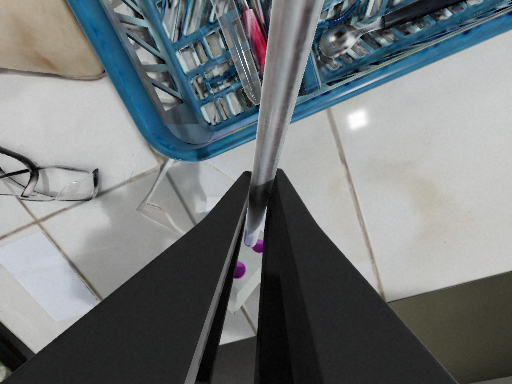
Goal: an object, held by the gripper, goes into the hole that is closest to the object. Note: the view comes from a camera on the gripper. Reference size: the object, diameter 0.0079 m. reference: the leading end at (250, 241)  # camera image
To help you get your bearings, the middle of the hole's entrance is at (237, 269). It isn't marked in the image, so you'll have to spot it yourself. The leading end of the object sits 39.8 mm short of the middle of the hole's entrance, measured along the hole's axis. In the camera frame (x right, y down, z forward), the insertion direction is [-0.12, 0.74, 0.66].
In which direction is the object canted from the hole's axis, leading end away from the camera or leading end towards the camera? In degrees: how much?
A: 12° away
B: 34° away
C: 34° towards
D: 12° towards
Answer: A
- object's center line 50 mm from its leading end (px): (259, 193)
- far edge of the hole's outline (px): (238, 261)
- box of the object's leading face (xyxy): [243, 235, 256, 247]
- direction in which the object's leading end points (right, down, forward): [-0.10, 0.59, 0.80]
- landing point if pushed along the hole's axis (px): (244, 270)
